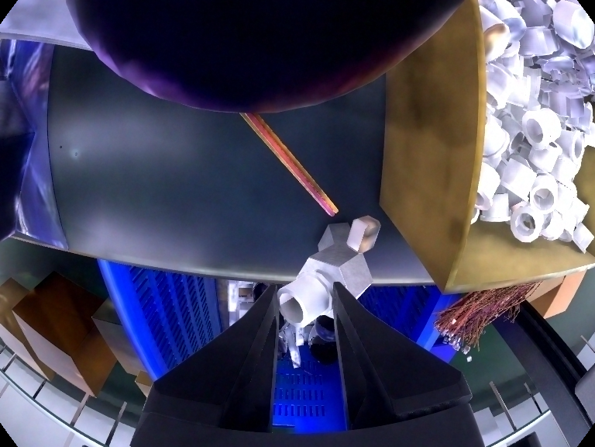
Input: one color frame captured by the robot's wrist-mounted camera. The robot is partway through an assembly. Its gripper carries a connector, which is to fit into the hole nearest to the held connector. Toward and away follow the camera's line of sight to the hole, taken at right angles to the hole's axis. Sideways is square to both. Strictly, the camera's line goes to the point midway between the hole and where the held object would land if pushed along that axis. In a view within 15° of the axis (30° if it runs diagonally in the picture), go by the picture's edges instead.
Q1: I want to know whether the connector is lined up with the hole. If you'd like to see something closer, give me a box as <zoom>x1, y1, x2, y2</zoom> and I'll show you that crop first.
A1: <zoom>270, 200, 400, 330</zoom>
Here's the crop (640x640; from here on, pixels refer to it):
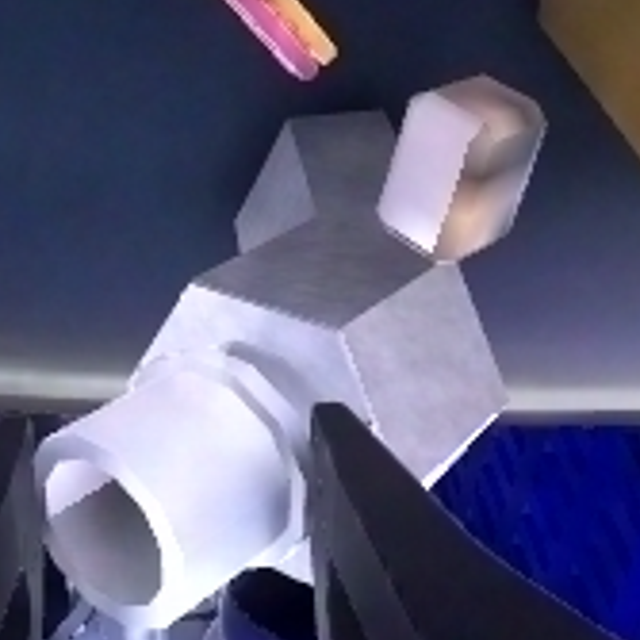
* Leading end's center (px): (226, 454)
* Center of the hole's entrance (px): (253, 439)
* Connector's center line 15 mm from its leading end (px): (119, 523)
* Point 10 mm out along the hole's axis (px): (200, 475)
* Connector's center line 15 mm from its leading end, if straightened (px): (126, 520)

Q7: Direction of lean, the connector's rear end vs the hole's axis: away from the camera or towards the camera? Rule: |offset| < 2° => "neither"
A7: Away

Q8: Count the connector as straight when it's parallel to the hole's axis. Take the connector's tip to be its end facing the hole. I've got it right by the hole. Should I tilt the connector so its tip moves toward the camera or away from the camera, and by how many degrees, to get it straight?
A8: Tip away from the camera, 4.3°

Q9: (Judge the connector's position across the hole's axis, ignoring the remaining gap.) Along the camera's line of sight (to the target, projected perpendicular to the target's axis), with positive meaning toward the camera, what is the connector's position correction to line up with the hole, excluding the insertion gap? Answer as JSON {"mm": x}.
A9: {"mm": -12.9}
